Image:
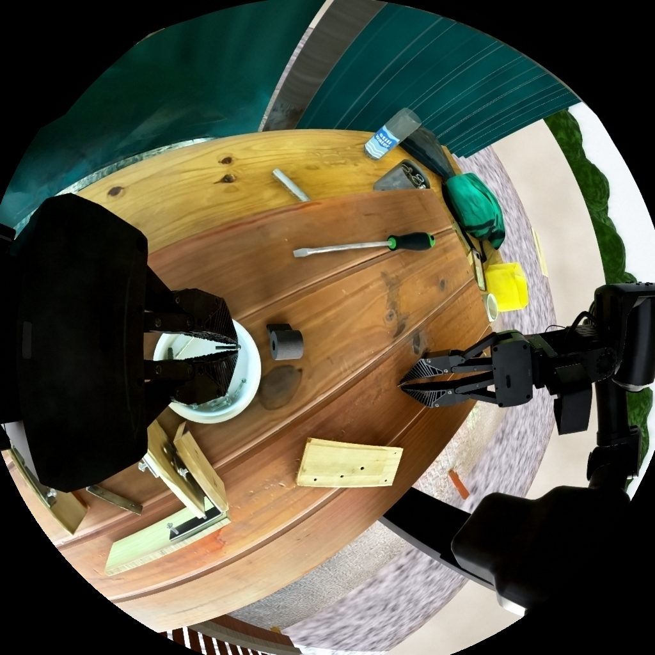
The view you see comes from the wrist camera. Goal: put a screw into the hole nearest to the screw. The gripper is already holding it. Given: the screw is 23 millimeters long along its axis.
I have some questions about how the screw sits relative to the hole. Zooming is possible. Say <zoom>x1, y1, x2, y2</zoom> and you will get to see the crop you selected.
<zoom>180, 310, 280, 410</zoom>
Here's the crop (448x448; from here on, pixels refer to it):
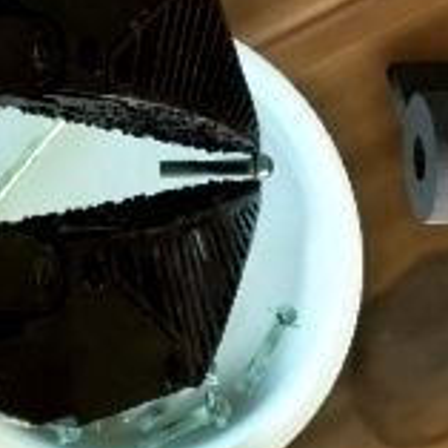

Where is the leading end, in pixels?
[273, 165]

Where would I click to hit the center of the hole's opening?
[419, 158]

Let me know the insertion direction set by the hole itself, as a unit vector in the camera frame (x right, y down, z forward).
[0.89, -0.02, 0.46]

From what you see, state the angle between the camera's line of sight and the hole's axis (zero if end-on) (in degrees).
75.2 deg

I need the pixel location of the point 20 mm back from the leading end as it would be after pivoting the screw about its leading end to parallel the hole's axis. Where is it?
[171, 170]

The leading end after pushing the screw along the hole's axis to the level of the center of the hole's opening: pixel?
[430, 158]

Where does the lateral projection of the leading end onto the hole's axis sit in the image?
[268, 165]

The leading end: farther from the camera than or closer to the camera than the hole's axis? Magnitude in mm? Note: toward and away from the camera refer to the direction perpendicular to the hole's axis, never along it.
Hard to tell from this view: somewhere between 14.0 mm closer and 4.0 mm closer. I'd look again from closer, or from another side.

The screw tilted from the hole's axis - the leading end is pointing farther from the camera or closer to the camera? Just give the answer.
Closer
